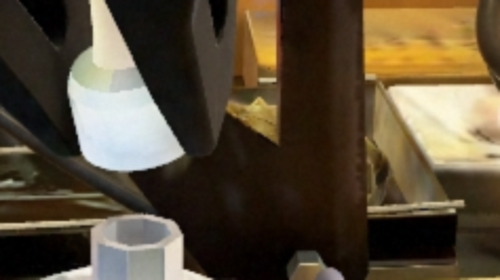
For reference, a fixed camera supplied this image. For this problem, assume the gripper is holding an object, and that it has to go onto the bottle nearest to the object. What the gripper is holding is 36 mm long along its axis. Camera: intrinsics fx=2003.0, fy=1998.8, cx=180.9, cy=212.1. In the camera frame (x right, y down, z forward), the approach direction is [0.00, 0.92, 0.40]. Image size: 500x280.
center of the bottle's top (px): [136, 231]
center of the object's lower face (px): [141, 136]
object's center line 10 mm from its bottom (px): [127, 72]
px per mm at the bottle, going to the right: 7.4
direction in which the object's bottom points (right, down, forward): [0.16, 0.81, 0.56]
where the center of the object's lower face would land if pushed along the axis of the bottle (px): [141, 223]

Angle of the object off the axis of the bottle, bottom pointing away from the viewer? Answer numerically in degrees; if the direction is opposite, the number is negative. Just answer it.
+11.1

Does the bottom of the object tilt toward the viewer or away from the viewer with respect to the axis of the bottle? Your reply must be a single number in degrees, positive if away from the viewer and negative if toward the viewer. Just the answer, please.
+11.1

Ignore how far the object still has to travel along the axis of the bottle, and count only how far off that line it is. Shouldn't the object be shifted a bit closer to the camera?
Yes
